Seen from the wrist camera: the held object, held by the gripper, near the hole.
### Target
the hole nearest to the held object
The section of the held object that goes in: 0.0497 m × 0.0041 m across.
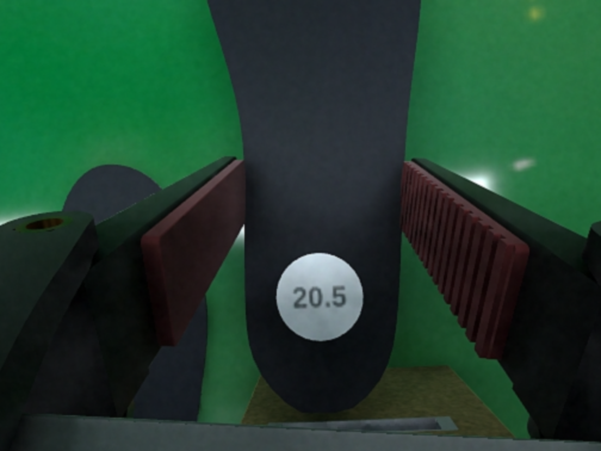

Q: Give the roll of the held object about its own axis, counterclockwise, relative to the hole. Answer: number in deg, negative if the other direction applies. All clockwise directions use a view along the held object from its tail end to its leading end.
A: 0.5
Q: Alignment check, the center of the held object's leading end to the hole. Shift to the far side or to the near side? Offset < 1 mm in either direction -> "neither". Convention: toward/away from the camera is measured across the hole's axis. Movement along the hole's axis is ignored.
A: Near side
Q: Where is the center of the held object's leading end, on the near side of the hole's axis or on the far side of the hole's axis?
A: Far side
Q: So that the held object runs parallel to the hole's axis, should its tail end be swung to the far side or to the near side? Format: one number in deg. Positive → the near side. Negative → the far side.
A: -1.2
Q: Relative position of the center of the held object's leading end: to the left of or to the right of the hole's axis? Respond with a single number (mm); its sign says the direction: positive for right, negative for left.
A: -10.9
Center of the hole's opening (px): [358, 426]
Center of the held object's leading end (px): [325, 409]
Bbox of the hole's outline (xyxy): [280, 417, 442, 434]
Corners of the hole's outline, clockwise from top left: [282, 423], [435, 417], [442, 429], [280, 434]
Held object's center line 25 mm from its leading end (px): [320, 338]
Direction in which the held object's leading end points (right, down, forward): [0.07, 1.00, 0.02]
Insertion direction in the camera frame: [0.07, 1.00, -0.01]
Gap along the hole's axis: 3.6 mm
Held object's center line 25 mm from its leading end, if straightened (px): [320, 338]
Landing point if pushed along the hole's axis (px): [326, 419]
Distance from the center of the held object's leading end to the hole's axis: 11.8 mm
